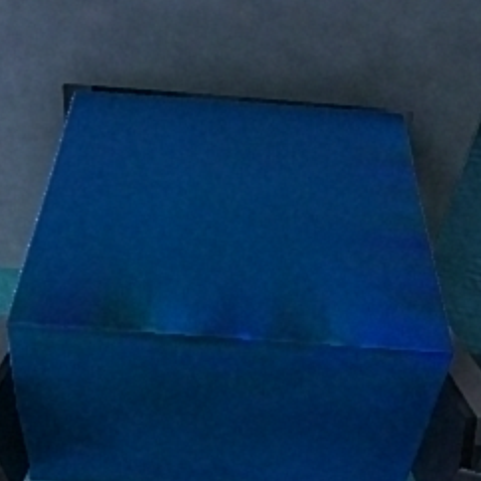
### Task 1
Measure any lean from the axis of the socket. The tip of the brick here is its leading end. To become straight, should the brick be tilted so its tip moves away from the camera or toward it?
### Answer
It should be tilted so its tip moves toward the camera.
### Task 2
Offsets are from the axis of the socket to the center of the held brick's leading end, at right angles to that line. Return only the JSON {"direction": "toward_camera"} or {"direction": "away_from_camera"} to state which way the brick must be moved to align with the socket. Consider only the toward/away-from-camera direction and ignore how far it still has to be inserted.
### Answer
{"direction": "away_from_camera"}
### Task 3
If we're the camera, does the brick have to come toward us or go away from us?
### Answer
away from us
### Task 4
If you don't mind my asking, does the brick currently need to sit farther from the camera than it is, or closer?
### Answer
farther
